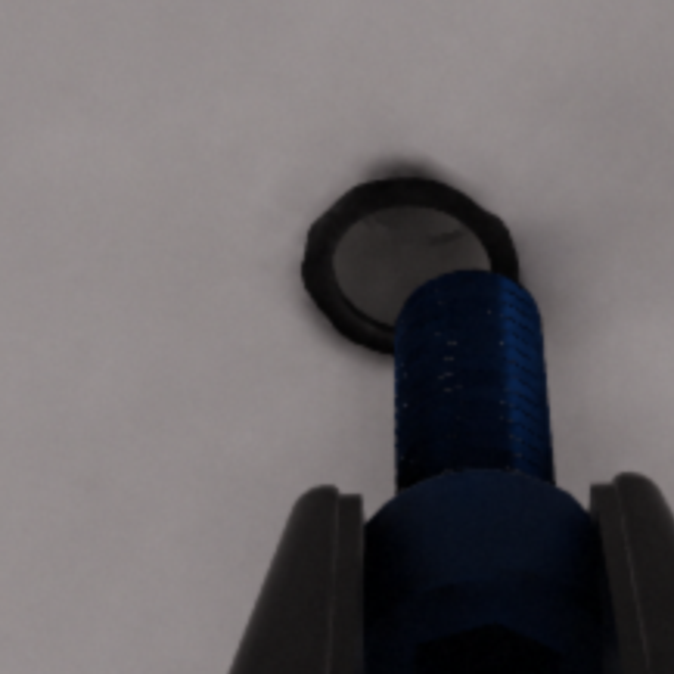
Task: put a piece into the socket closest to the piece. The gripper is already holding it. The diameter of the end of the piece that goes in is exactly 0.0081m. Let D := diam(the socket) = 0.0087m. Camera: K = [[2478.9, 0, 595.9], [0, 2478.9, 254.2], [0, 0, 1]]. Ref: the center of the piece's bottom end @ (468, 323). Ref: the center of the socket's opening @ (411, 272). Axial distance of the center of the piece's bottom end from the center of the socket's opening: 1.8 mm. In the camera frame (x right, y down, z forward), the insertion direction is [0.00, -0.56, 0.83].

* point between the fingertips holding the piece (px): (463, 517)
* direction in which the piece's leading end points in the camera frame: [-0.07, -0.56, 0.82]
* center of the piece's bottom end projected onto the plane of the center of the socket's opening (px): (469, 305)
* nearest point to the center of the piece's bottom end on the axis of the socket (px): (409, 290)

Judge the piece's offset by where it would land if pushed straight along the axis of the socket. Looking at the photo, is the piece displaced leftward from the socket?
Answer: No

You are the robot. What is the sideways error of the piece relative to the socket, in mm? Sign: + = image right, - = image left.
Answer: +3.3 mm

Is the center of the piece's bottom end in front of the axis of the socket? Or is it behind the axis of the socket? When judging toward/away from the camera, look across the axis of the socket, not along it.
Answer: behind

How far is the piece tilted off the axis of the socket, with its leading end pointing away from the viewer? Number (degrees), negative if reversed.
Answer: 0

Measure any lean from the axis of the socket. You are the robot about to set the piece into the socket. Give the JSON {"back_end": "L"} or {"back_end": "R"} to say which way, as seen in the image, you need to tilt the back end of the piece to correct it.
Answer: {"back_end": "L"}

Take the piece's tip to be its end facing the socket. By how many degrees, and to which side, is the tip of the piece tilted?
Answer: 4° to the left
